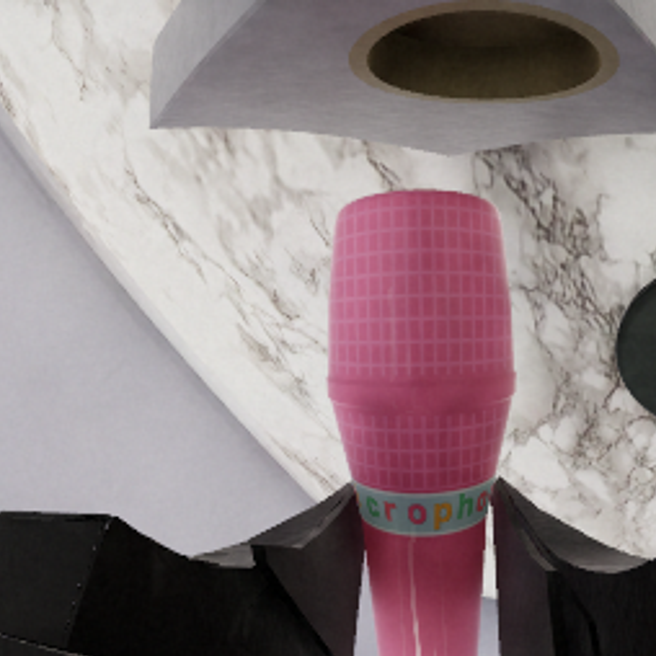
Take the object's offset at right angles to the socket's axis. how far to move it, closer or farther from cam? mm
closer, 29.4 mm
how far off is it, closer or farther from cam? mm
farther, 29.4 mm
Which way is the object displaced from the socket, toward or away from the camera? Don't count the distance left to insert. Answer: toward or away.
away
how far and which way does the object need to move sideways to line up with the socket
14.7 mm right
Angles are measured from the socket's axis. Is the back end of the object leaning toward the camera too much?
Yes
